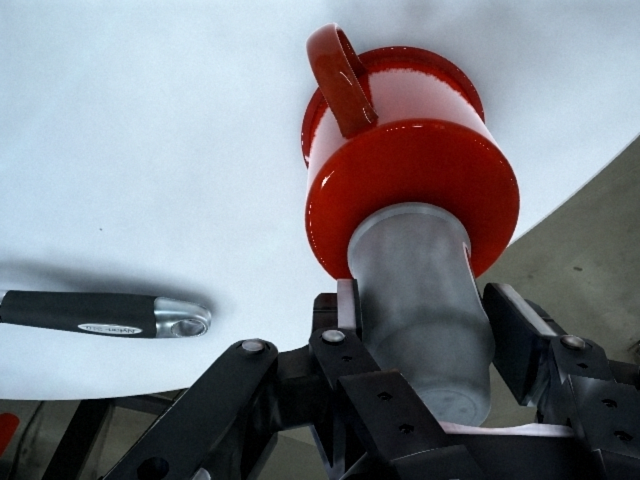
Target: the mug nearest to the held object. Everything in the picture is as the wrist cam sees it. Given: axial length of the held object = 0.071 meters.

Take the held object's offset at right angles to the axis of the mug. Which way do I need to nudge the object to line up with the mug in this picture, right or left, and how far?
Right, 3 mm
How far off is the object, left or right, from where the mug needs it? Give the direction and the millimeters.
3 mm left
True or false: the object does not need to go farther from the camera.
True
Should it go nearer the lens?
Yes
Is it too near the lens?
No
